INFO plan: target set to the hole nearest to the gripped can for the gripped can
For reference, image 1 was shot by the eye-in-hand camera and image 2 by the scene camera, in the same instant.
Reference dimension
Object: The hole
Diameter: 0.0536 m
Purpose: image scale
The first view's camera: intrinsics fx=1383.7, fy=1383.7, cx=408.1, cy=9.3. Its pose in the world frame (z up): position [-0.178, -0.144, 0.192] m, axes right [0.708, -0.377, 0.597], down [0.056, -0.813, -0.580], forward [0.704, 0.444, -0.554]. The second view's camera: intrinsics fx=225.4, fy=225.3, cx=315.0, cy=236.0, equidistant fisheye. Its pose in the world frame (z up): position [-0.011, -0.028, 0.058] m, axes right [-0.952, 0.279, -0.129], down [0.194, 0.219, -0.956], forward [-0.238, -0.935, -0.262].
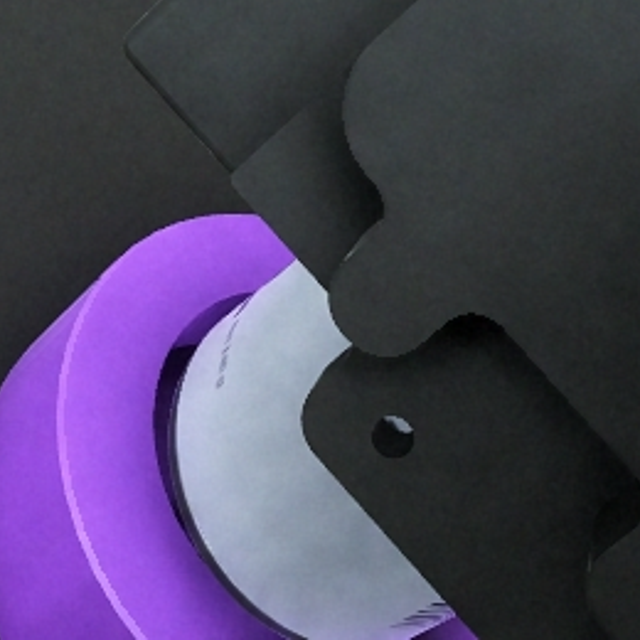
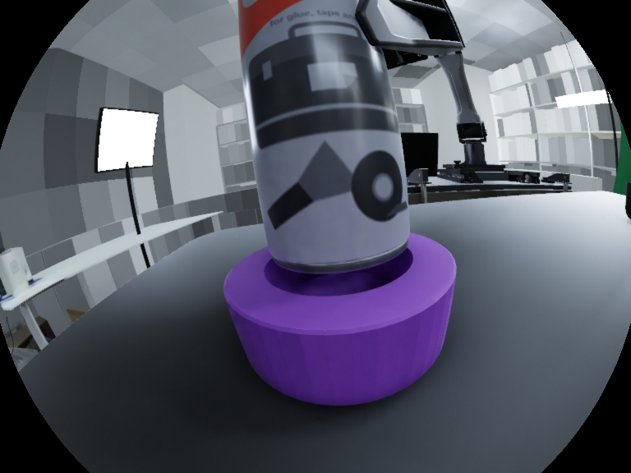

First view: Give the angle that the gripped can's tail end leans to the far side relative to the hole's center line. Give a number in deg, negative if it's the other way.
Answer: +1
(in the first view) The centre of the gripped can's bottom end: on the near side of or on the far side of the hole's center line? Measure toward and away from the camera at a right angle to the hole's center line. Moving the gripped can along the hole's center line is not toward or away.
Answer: near side
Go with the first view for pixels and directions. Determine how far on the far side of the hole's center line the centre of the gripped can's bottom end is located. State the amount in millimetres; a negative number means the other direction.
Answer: -3.8
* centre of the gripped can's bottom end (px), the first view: (317, 471)
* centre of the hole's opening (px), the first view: (310, 451)
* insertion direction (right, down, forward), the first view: [-0.60, 0.58, 0.55]
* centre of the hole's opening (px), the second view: (337, 257)
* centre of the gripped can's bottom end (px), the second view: (339, 245)
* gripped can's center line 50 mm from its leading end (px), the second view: (320, 111)
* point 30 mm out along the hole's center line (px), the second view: (328, 173)
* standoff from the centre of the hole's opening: 3.0 mm
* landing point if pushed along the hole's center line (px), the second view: (340, 252)
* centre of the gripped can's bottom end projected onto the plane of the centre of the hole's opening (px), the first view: (305, 479)
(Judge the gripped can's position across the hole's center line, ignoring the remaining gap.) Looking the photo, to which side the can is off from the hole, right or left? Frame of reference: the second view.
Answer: Right
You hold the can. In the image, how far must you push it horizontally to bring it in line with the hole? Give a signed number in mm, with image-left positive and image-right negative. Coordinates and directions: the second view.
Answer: +1.3 mm
